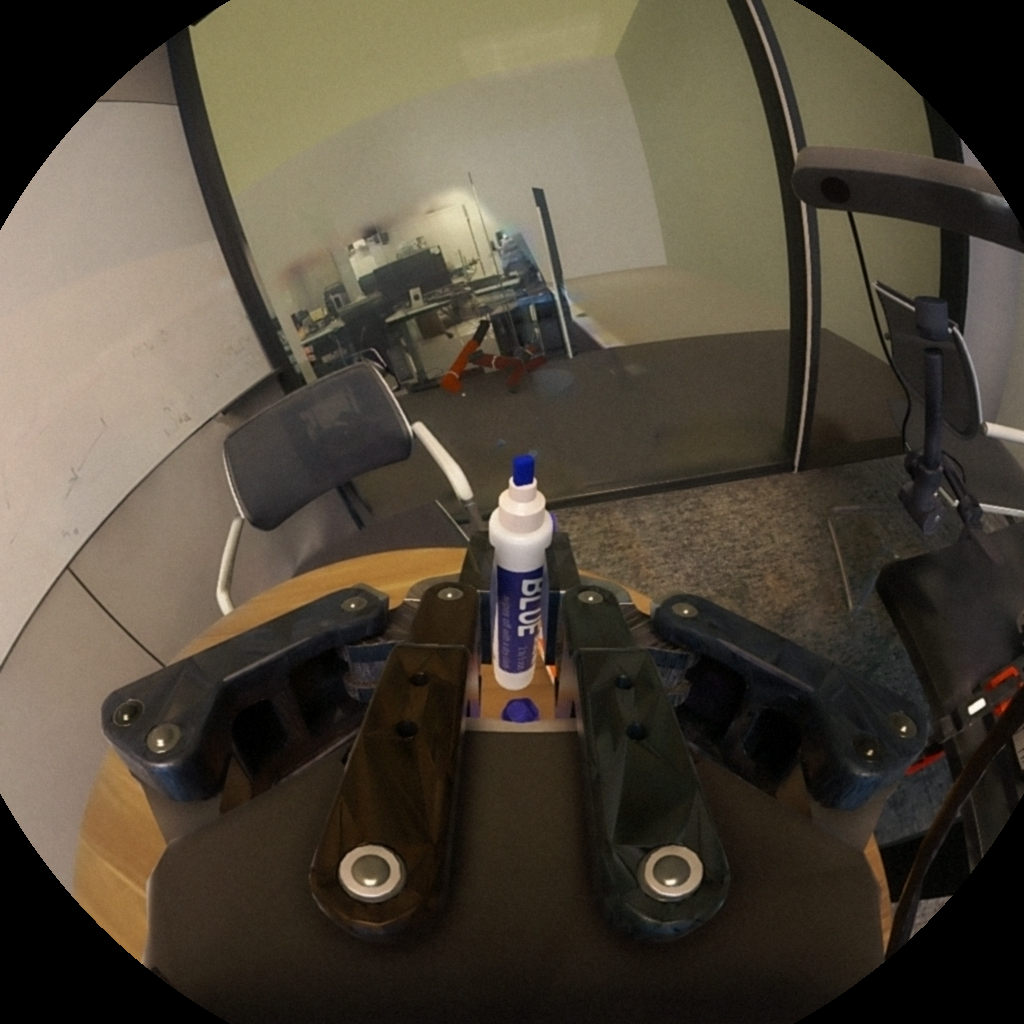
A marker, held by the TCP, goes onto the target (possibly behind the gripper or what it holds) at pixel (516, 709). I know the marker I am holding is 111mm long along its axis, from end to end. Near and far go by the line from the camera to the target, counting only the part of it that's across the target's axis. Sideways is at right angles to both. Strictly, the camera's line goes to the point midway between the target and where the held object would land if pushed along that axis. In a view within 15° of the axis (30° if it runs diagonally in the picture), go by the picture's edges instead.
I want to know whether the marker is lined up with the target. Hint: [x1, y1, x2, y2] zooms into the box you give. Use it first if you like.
[460, 610, 580, 730]
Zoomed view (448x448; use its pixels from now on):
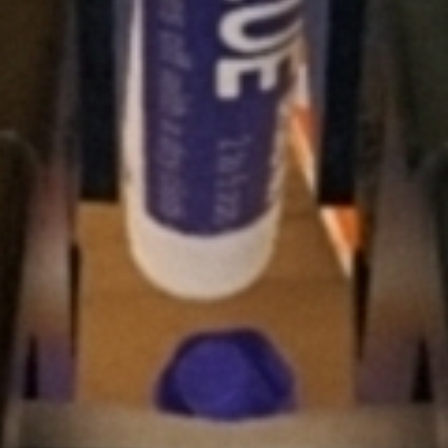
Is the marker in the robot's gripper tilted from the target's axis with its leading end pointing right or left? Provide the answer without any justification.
Left
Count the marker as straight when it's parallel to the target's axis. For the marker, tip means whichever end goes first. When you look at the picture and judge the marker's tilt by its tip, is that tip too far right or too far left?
The tip is too far left.
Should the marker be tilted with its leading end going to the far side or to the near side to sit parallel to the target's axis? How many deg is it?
10 degrees to the near side
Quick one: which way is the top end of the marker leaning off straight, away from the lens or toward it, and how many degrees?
Toward the lens, 10°
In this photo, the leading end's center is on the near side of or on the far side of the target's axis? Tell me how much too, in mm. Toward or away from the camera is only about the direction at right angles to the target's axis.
1.2 mm to the far side
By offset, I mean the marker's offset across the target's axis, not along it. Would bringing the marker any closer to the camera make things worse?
No
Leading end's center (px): (201, 236)
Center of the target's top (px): (211, 371)
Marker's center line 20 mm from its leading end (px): (205, 156)
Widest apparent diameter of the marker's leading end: 144 px
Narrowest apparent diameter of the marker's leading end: 125 px
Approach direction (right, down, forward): [0.25, 0.76, 0.60]
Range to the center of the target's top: 20.8 cm
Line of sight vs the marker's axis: 26 degrees
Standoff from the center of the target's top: 29.9 mm
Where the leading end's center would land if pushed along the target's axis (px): (257, 336)
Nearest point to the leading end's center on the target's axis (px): (149, 275)
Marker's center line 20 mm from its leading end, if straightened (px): (155, 151)
